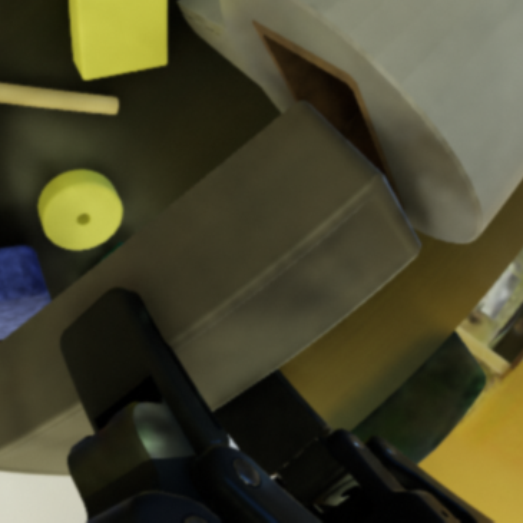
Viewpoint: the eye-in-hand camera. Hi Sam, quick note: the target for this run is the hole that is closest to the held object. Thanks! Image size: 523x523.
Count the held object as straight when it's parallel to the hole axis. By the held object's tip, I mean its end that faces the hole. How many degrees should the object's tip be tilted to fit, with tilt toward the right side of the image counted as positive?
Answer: -4°
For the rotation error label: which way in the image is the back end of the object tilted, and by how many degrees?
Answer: Left, 4°
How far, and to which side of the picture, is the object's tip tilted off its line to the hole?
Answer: 4° to the right
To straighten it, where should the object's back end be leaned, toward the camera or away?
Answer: It should be leaned toward the camera.
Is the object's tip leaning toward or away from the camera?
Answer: It's leaning toward the camera.
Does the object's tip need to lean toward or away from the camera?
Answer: It needs to lean away from the camera.
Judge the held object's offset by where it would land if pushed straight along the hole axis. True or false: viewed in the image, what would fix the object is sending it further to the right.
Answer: False
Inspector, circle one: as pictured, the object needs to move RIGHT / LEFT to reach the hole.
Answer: Left
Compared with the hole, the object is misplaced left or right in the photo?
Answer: Right
